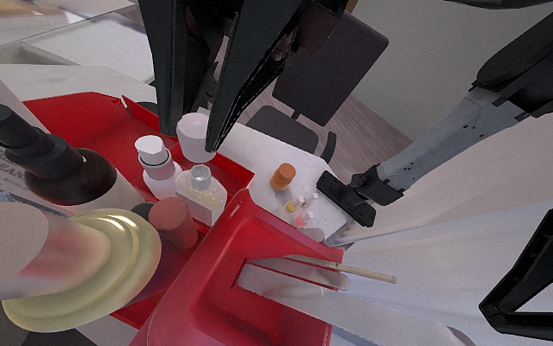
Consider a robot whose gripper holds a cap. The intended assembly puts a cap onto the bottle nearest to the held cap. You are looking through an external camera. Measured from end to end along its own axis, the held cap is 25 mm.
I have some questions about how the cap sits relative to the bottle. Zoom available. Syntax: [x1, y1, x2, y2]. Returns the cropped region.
[130, 100, 230, 200]
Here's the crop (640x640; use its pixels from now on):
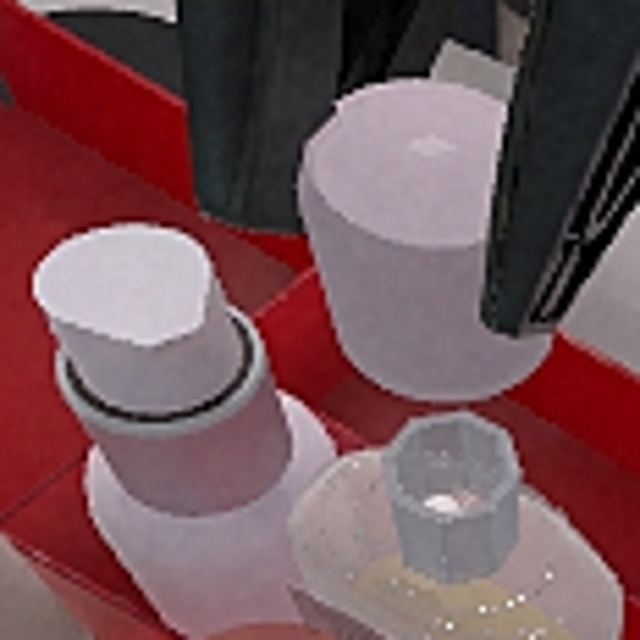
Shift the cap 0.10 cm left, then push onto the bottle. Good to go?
Yes. It's already straight, so go ahead.
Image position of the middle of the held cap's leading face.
[448, 317]
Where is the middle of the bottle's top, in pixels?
[452, 464]
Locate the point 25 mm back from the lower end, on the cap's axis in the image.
[429, 142]
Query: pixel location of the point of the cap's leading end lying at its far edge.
[441, 238]
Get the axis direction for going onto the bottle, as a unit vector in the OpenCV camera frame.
[-0.33, 0.49, 0.81]
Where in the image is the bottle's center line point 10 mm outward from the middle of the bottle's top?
[448, 423]
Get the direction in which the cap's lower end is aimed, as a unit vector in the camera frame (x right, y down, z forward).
[-0.32, 0.48, 0.82]
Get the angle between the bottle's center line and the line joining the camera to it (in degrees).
30°
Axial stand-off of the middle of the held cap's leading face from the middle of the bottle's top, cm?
3.13 cm
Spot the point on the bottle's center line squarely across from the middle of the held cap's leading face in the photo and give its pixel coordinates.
[438, 316]
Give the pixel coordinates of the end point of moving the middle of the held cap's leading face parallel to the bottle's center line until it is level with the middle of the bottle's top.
[460, 465]
